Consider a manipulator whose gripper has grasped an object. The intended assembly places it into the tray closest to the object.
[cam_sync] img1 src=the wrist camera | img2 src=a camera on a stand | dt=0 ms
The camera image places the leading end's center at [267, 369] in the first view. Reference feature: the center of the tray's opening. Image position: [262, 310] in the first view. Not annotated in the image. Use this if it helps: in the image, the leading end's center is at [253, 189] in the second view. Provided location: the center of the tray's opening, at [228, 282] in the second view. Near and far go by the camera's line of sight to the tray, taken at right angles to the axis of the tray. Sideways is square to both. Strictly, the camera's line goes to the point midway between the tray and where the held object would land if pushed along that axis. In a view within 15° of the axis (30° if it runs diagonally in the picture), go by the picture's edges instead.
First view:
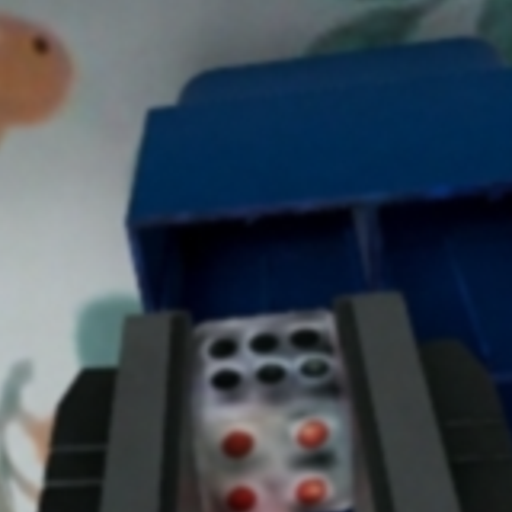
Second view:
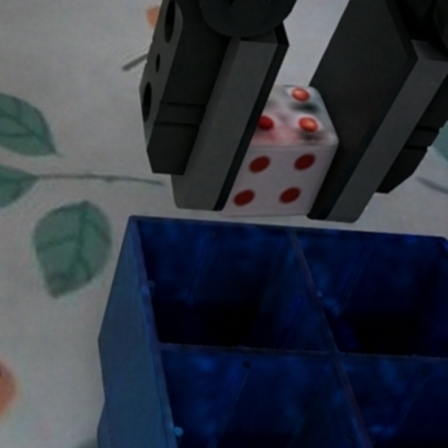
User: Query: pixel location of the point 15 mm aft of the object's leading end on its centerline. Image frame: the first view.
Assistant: [272, 464]
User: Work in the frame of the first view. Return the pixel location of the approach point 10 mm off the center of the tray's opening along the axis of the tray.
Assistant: [264, 357]
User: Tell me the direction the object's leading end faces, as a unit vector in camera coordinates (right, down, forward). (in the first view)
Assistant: [0.06, -0.54, 0.84]
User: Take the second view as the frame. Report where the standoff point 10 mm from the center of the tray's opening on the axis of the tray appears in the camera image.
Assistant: [243, 241]
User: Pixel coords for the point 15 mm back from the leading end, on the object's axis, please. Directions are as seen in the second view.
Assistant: [279, 118]
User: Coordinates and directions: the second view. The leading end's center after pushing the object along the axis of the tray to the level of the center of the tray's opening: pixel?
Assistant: [226, 263]
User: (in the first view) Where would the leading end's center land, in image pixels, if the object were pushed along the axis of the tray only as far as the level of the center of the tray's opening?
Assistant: [263, 282]
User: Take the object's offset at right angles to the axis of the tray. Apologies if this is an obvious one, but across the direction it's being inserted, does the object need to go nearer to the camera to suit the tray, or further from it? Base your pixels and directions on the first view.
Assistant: further
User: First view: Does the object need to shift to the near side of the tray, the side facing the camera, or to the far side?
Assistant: far
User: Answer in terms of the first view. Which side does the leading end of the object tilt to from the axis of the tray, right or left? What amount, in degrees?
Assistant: 0 degrees
